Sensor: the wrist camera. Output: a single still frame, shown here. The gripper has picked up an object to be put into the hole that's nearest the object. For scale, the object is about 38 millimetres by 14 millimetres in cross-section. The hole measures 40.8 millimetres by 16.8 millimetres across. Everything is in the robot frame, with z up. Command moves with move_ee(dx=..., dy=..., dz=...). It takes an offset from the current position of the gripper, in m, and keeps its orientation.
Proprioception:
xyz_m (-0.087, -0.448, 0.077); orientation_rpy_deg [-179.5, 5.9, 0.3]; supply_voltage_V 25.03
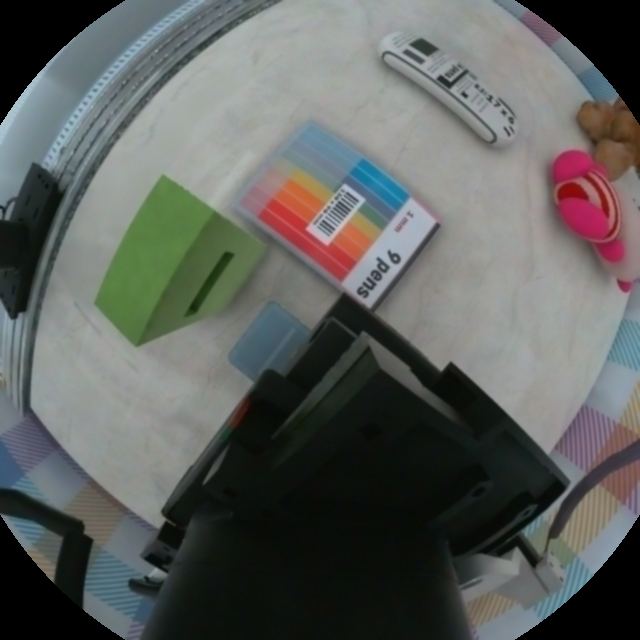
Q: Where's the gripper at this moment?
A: (-0.087, -0.448, 0.077)

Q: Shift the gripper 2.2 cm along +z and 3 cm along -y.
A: move_ee(dx=0.000, dy=-0.030, dz=0.022)
